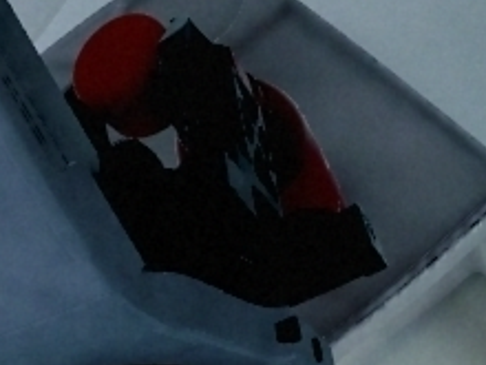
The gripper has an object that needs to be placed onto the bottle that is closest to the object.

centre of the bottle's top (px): (196, 73)
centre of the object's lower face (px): (152, 92)
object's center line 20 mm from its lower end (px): (113, 54)
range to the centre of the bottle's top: 21.2 cm
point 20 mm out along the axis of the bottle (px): (167, 27)
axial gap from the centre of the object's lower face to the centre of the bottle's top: 0.004 m
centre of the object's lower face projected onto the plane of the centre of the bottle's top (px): (158, 100)
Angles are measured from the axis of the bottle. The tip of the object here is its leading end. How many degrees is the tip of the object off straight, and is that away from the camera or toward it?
2.5°, away from the camera
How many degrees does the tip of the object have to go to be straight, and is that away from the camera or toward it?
2.5°, toward the camera
